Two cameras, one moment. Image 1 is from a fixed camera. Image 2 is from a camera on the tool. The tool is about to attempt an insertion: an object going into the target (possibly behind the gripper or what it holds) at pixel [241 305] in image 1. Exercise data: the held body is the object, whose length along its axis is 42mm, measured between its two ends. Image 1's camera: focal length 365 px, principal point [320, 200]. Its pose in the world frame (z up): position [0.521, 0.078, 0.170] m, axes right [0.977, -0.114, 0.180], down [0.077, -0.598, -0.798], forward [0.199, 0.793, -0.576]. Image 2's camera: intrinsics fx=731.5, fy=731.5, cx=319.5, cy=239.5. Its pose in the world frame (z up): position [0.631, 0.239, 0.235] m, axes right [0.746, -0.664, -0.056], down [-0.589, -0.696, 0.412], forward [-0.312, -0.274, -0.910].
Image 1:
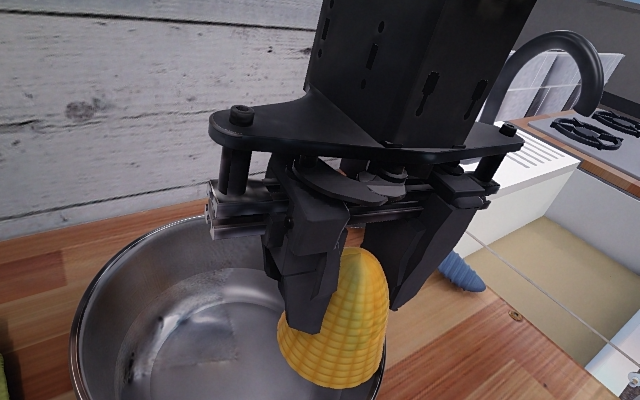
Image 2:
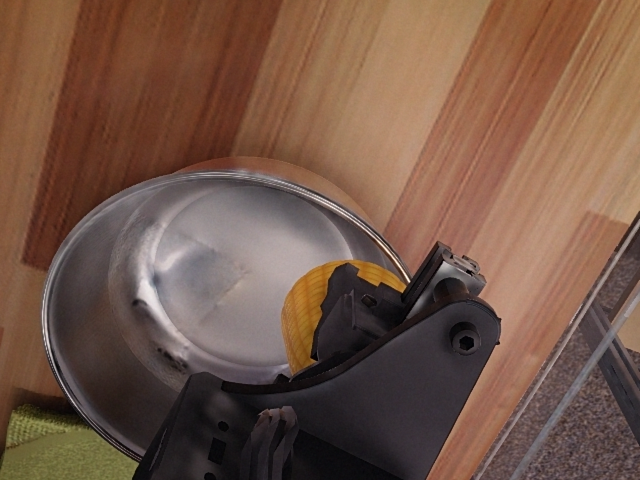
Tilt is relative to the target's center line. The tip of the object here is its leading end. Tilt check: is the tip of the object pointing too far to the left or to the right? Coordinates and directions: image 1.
left

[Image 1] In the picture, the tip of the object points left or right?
left

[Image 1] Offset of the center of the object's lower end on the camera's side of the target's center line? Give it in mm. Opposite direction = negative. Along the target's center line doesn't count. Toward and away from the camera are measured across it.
7.4

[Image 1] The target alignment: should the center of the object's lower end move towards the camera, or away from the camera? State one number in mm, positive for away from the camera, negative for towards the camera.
7.4

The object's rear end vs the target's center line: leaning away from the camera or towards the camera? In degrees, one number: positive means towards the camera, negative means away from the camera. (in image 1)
-4

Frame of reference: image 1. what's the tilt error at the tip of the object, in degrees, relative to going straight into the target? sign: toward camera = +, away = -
+4°
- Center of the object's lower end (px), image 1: [330, 336]
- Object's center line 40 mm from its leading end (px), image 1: [359, 258]
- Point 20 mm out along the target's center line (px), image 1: [244, 270]
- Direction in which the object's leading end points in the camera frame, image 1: [-0.23, 0.83, 0.51]
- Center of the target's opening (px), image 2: [234, 349]
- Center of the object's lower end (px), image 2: [349, 323]
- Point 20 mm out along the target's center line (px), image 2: [222, 389]
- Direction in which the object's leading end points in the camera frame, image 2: [0.05, -0.34, 0.94]
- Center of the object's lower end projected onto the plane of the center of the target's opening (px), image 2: [349, 321]
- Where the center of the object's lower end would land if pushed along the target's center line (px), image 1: [329, 339]
